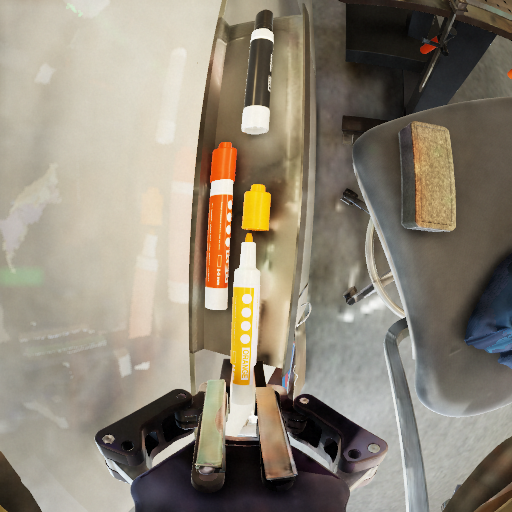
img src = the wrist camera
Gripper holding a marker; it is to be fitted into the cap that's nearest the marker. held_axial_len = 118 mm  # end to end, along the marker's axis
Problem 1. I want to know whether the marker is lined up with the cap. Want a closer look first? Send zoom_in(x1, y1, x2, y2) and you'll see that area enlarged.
zoom_in(200, 210, 300, 310)
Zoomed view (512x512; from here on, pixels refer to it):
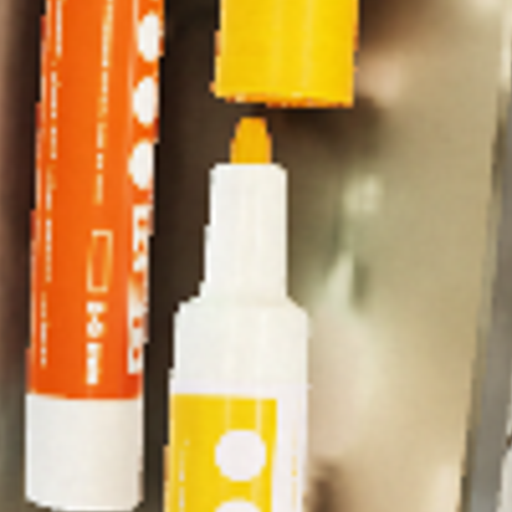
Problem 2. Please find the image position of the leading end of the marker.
(252, 120)
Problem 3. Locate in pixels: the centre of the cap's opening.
(282, 99)
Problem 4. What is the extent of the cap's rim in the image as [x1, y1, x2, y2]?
[229, 94, 335, 105]
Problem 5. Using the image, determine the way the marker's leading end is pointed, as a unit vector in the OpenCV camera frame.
[0.04, -0.99, 0.12]
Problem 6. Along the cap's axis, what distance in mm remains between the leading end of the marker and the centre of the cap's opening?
3.0 mm
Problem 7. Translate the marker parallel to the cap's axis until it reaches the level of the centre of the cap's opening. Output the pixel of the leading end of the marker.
(254, 98)
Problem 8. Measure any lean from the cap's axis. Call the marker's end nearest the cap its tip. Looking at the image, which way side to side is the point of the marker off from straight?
Left
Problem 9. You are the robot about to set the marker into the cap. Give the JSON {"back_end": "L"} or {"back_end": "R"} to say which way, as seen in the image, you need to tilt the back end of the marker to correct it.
{"back_end": "L"}
